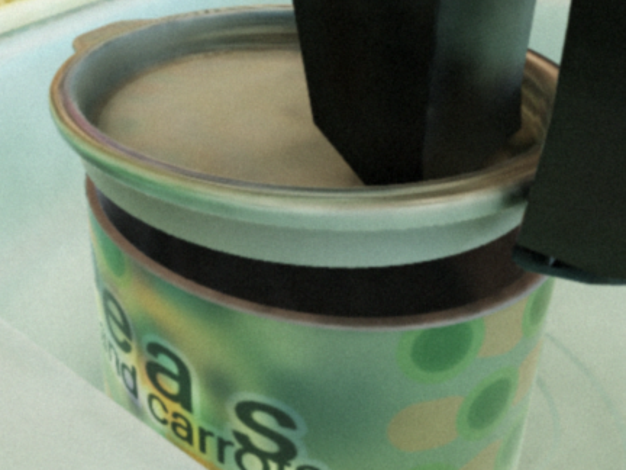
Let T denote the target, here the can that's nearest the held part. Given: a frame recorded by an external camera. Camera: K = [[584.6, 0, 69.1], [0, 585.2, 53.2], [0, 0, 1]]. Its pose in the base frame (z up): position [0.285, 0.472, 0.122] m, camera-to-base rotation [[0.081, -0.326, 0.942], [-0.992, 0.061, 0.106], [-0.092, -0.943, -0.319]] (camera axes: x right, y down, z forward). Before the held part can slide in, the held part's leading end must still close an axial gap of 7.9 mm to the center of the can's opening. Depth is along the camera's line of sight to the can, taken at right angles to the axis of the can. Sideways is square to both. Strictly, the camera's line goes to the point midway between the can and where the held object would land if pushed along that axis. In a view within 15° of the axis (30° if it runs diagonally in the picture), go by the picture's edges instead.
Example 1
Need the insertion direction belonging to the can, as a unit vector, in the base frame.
[0.00, 0.00, -1.00]
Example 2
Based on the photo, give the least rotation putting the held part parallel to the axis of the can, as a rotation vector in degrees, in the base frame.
[1, 1, 0]
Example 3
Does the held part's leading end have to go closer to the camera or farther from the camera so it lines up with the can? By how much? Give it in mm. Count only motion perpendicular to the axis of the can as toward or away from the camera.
Farther, 3 mm
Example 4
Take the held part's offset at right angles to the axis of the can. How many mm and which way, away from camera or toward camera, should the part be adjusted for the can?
3 mm away from the camera.
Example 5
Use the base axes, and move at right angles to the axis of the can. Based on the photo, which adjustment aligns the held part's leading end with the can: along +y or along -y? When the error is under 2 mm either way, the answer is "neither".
-y
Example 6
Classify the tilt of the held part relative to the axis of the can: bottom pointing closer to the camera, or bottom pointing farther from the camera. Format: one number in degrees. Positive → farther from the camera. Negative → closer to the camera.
1
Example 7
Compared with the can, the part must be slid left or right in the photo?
Right
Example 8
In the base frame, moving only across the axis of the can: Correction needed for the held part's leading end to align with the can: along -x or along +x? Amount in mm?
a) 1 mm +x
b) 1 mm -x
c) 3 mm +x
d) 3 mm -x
c
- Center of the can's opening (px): (293, 167)
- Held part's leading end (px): (282, 128)
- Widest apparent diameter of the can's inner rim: 456 px
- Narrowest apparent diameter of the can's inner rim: 217 px
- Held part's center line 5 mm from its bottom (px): (283, 96)
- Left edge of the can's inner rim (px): (103, 149)
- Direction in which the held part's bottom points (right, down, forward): [0.10, 0.94, 0.33]
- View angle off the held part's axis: 63 degrees
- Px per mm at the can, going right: 7.2
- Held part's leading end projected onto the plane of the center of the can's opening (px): (281, 177)
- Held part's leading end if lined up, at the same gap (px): (294, 119)
